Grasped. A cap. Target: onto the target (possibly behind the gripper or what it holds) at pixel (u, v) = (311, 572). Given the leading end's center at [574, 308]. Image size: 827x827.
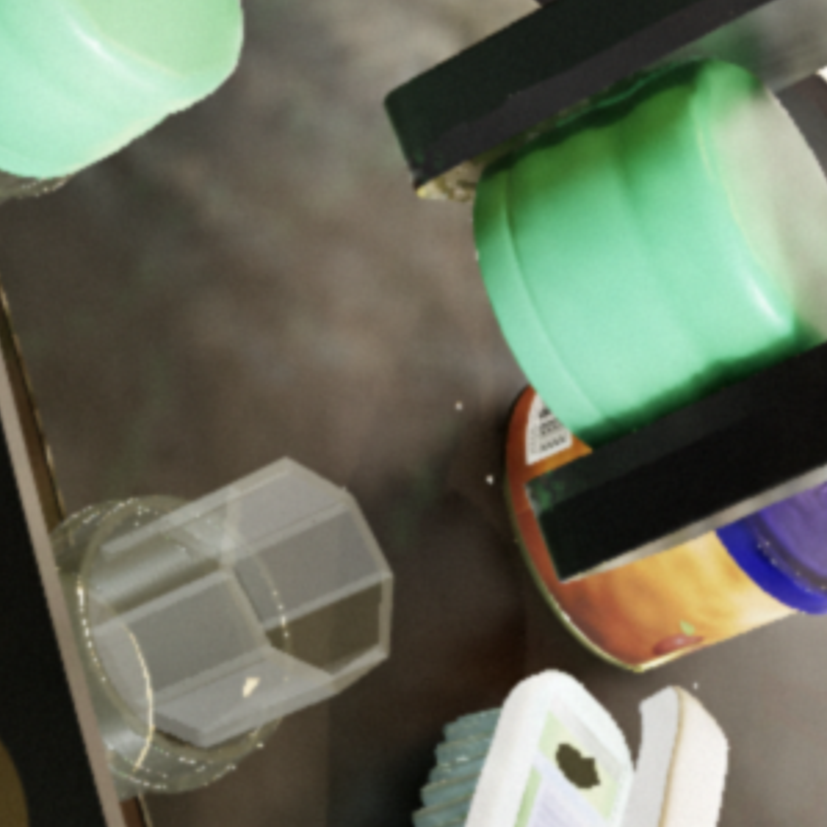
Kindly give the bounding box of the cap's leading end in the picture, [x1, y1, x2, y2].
[470, 153, 667, 465]
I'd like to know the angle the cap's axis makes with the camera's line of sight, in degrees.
65°
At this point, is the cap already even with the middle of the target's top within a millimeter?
no
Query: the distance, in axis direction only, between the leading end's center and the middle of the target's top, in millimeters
34.2 mm
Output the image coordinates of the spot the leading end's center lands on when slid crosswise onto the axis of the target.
[646, 423]
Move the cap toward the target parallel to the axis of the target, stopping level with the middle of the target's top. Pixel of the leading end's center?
[239, 470]
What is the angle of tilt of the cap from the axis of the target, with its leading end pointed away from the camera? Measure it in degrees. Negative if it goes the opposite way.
-4
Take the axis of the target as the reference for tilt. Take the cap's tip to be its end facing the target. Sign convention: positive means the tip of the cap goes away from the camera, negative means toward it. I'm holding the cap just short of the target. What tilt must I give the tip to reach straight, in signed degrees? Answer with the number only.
4
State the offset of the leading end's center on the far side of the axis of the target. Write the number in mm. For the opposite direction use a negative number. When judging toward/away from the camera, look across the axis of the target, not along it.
-2.5
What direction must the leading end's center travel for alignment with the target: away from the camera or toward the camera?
away
